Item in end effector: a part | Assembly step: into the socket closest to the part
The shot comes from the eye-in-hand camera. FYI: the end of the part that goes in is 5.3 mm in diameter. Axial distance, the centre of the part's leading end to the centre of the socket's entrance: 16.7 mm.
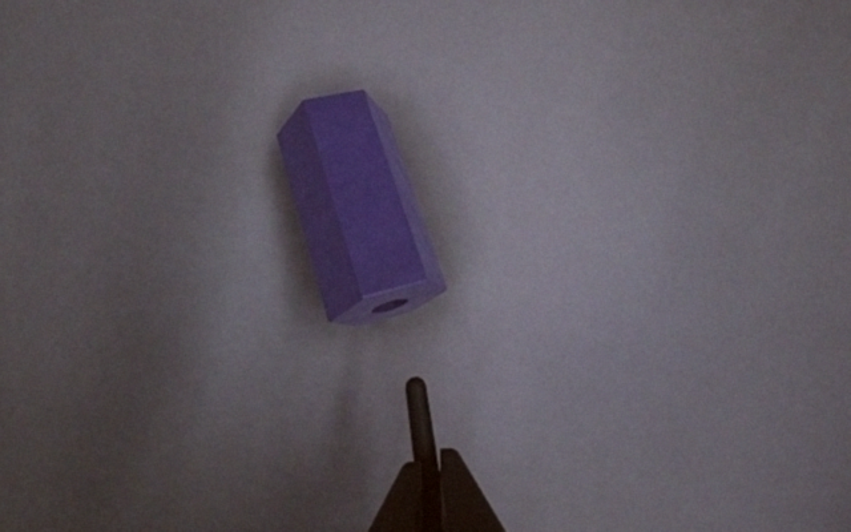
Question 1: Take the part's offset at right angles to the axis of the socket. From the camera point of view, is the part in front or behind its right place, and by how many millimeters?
In front, 7.6 mm
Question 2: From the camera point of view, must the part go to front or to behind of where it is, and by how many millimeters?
To behind, 7.6 mm
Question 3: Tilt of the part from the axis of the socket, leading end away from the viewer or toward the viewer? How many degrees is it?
22 degrees toward
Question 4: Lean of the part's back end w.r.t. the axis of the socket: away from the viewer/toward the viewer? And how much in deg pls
22 degrees away
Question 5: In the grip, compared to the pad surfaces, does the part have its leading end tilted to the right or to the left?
Left
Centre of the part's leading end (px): (414,377)
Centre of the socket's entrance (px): (390,306)
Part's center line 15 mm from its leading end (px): (424,451)
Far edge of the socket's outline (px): (391,310)
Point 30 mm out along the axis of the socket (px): (433,445)
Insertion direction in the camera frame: [-0.31, -0.91, 0.27]
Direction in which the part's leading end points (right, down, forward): [-0.13, -0.99, -0.09]
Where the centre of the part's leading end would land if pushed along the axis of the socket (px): (389,297)
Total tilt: 24 degrees
